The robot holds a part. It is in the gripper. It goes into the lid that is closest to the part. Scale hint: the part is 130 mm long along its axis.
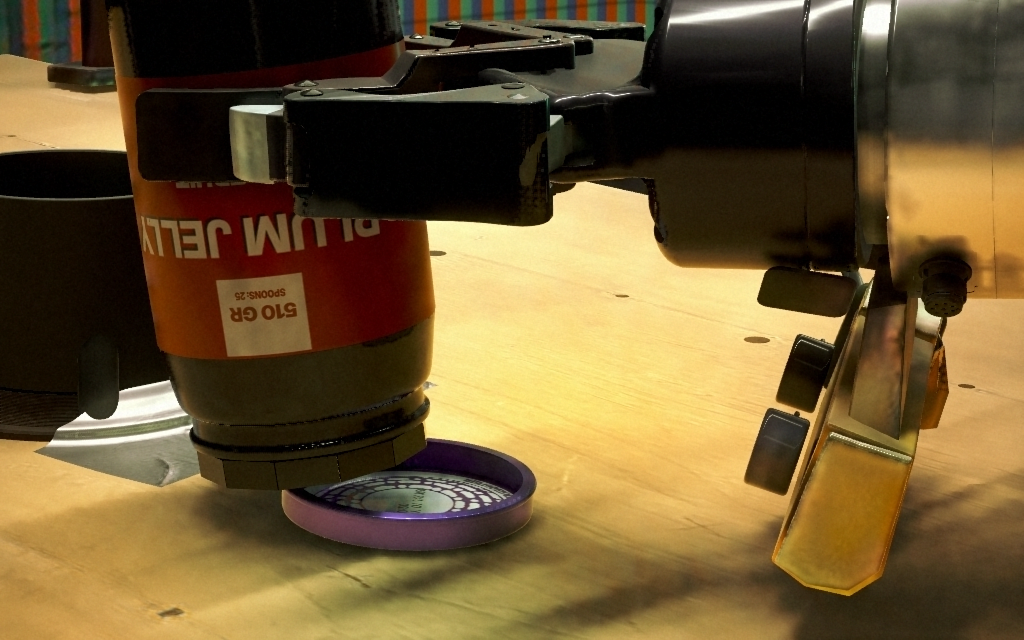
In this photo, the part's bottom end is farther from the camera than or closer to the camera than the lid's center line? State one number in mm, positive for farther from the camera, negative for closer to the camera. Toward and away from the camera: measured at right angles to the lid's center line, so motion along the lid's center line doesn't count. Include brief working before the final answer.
Leading end at (315, 455), lid at (408, 476)
Gap along the axis ≈ 5.6 mm
Pushed straight in, it lands at (315, 475)
Its miss has a component of 0.4 px closer to the camera
Scale that way ≈ 1.24 px/mm
Offset = 0.4 / 1.24 = 0.3 mm
Answer: -0.3
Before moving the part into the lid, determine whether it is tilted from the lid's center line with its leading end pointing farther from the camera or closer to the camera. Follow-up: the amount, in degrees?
Closer, 3°
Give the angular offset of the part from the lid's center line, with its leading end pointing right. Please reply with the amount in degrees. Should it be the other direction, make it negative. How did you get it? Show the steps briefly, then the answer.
Leading end at (315, 455)
50 mm back along its center line: (289, 266)
If it were straight, that would be at (317, 267)
The difference has a component of 27.6 px left
At about 3.96 px/mm, that's 27.6 / 3.96 = 7.0 mm
Its top leans asin(7.0 / 50) = 8° that way, so its leading end points right
Answer: 8
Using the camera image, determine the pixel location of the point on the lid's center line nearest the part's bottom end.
(408, 455)
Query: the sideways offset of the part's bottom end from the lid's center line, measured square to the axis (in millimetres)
24.2 mm
